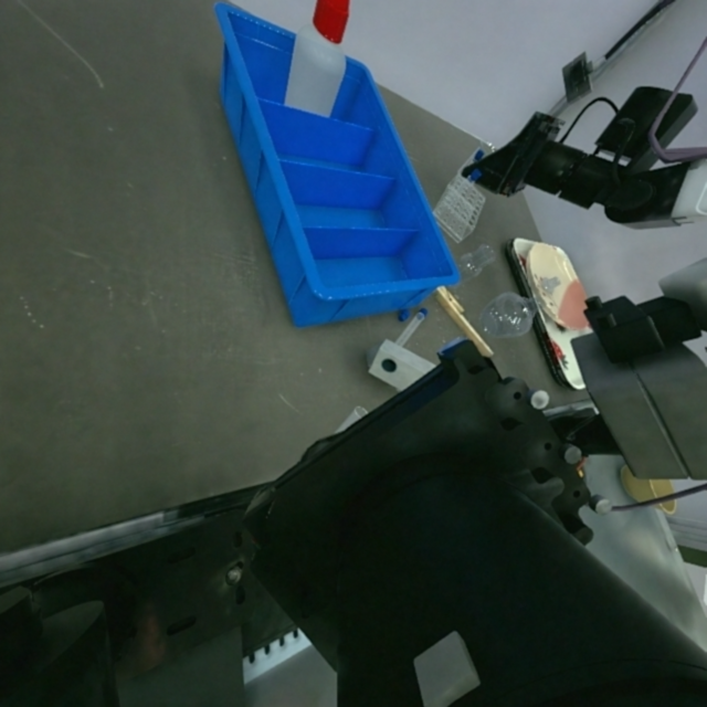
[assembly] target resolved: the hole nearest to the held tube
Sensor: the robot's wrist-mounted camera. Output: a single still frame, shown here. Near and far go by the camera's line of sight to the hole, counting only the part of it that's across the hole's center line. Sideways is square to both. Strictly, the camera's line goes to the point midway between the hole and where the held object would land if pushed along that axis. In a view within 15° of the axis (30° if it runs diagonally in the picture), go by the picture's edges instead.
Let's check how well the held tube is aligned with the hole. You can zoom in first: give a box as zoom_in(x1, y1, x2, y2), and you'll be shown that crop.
zoom_in(310, 320, 430, 440)
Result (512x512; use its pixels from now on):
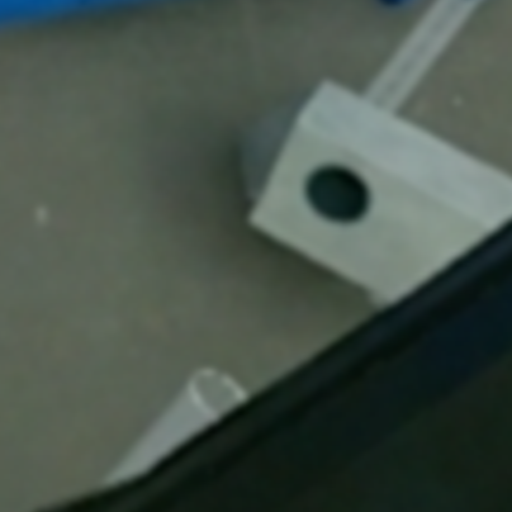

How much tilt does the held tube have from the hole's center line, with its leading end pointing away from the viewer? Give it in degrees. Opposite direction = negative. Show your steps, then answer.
If it were straight, the held tube would be seen about 47° from end-on
It's seen about 54° from end-on
Its back end leans 54 - 47 = 7° away from the viewer, so its leading end points toward the viewer
So: -7

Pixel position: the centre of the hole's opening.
(337, 194)

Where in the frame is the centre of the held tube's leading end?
(219, 396)

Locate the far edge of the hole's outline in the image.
(324, 215)

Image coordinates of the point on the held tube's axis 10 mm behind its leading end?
(190, 430)

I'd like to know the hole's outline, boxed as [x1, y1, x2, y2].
[307, 167, 367, 221]

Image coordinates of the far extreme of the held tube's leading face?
(209, 412)

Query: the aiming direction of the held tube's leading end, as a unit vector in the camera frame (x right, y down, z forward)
[0.55, -0.47, 0.69]

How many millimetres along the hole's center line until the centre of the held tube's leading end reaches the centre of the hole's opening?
78.2 mm

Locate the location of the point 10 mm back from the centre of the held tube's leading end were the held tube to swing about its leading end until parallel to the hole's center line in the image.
(198, 431)

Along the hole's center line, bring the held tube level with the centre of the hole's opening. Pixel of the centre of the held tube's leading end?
(339, 193)
